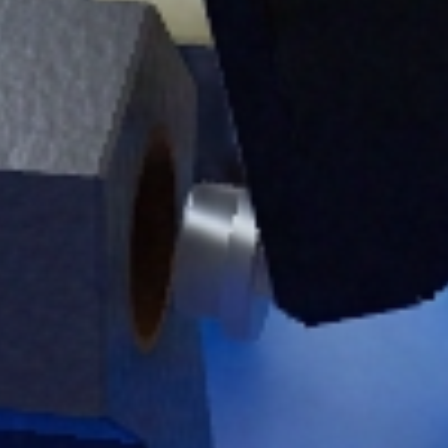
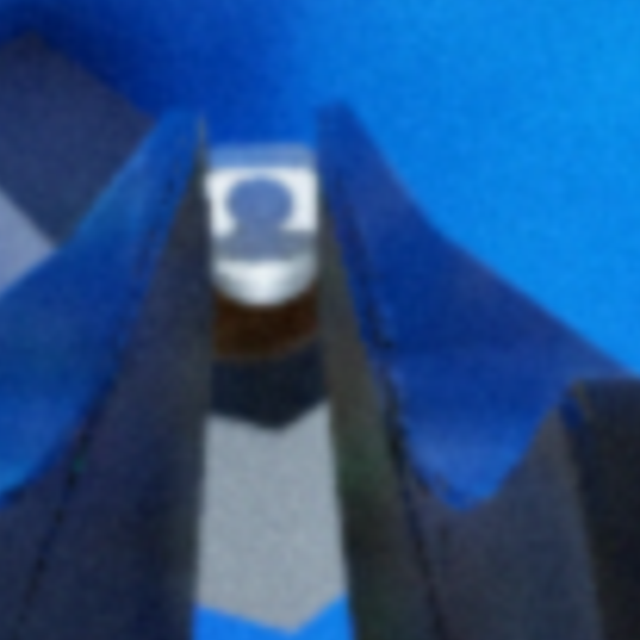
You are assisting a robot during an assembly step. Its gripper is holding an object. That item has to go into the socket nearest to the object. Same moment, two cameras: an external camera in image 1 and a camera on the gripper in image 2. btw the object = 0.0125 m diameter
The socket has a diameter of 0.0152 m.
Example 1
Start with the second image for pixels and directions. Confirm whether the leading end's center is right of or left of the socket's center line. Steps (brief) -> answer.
Leading end at [263, 271], socket at [247, 295]
Gap along the axis ≈ 3.0 mm
Pushed straight in, it lands at [264, 293]
Its miss has a component of 17.2 px right
Scale that way ≈ 10.42 px/mm
Offset = 17.2 / 10.42 = 1.7 mm
Answer: Right
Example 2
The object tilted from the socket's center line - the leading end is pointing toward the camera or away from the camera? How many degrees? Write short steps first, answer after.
Leading end at [263, 271]
10 mm back along its center line: [259, 187]
If it were straight, that would be at [258, 193]
The difference has a component of 6.2 px away from the camera
At about 7.36 px/mm, that's 6.2 / 7.36 = 0.8 mm
Its rear end leans asin(0.8 / 10) = 5° that way, so its leading end points toward the camera
Answer: Toward, 5°
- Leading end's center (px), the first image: [188, 247]
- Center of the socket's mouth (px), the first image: [154, 239]
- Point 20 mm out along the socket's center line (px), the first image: [413, 261]
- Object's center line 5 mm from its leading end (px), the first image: [252, 258]
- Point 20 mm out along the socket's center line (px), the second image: [236, 136]
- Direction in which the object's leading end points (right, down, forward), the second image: [0.05, 0.83, 0.55]
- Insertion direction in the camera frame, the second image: [0.06, 0.78, 0.62]
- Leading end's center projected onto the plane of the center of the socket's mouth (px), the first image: [149, 243]
